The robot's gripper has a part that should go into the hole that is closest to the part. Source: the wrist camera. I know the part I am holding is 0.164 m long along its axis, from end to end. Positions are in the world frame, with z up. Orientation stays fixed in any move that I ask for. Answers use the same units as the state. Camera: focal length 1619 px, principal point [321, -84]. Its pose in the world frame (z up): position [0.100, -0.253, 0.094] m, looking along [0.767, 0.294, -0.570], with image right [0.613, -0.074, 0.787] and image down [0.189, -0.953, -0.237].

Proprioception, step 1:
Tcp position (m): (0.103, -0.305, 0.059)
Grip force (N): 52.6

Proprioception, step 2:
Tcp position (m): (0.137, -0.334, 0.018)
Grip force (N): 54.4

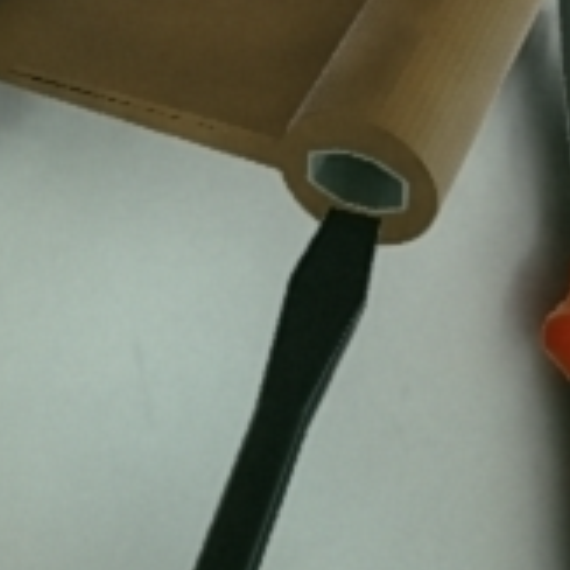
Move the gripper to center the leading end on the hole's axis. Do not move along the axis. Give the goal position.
(0.137, -0.334, 0.016)

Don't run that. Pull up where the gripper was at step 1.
(0.103, -0.305, 0.059)

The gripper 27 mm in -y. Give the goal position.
(0.137, -0.361, 0.018)
